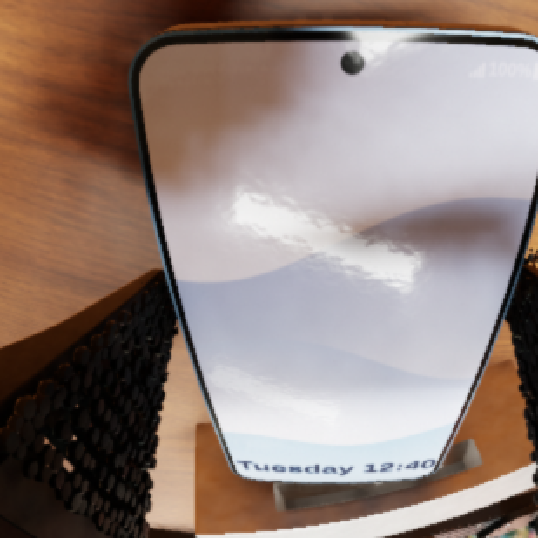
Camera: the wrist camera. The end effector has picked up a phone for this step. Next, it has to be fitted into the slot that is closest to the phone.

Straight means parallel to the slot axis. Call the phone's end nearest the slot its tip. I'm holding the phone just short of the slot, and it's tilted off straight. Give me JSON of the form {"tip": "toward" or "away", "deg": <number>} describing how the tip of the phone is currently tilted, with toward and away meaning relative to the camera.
{"tip": "toward", "deg": 2}

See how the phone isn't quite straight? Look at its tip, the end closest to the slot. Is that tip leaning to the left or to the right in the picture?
Left

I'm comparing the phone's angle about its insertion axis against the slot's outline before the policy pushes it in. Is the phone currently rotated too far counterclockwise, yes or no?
No.

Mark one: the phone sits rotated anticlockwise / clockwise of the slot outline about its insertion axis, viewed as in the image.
clockwise

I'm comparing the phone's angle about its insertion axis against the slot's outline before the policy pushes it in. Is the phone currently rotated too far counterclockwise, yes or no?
No.

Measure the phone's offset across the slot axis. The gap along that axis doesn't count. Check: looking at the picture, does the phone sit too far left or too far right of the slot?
Too far left

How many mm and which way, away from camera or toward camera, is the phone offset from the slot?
3 mm away from the camera.

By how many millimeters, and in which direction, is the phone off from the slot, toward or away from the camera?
3 mm away from the camera
